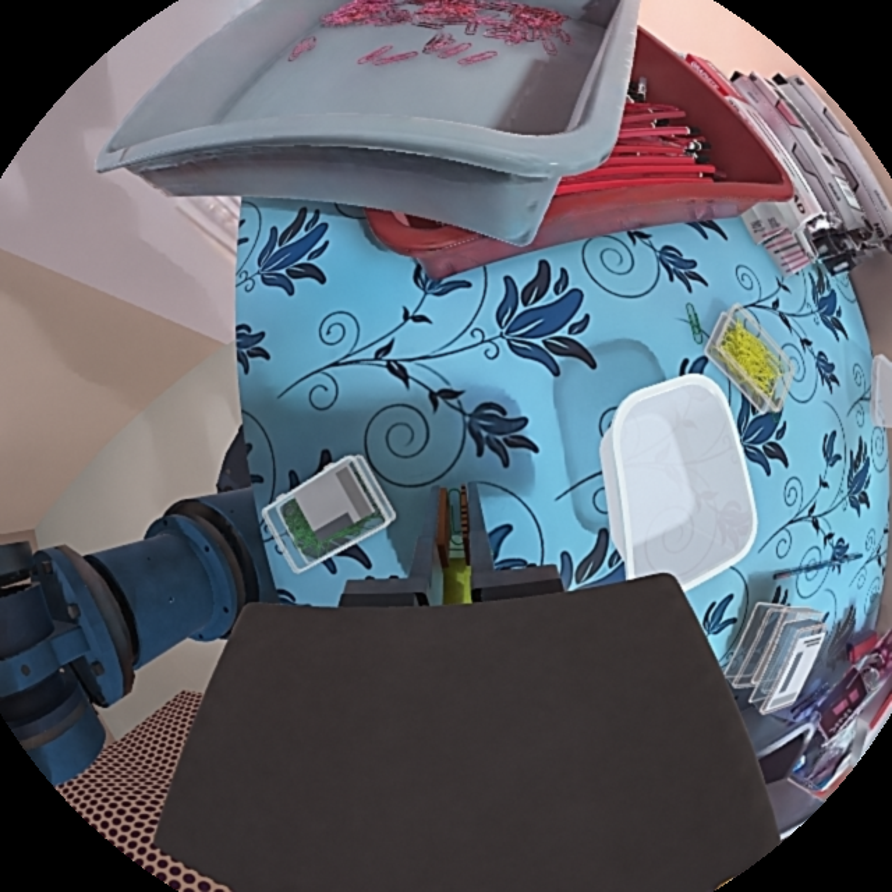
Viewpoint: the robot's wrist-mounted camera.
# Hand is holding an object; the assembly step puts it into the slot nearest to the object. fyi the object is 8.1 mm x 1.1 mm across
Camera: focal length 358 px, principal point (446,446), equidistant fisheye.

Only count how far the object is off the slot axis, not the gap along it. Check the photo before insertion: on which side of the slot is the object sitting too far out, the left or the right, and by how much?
The right, 1.7 mm
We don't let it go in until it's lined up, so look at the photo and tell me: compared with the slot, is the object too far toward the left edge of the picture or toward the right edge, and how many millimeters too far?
Toward the right edge, 1.7 mm
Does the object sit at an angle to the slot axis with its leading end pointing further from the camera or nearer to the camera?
further
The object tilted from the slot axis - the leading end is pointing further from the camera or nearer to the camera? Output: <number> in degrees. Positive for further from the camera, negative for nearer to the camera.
8
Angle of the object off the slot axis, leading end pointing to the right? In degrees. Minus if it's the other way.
3
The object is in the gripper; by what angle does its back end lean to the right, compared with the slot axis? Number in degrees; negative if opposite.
-3
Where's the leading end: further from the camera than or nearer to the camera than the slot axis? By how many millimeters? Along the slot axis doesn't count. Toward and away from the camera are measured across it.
Hard to tell from this view: somewhere between 6.0 mm nearer and 5.0 mm further. A closer look or another angle would help.
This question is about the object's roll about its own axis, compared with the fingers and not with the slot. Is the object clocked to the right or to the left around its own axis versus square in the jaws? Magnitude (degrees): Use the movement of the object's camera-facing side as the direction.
Unclear from this view: somewhere between 9° left and 30° right. A closer look or another angle would help.
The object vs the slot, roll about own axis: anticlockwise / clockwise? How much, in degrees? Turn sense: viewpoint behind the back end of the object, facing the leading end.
Hard to tell from this view: probably between 24° clockwise and 16° anticlockwise. A closer look or another angle would help.
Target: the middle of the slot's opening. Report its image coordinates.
(454,549)
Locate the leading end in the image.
(458,545)
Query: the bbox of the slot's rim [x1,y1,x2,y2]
[445, 548, 464, 550]
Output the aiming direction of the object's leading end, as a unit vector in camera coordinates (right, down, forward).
[0.06, 0.99, 0.13]
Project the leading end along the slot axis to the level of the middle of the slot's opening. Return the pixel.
(458,548)
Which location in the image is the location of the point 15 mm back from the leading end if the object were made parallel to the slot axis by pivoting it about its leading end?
(458,515)
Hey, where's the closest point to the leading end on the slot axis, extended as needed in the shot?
(454,546)
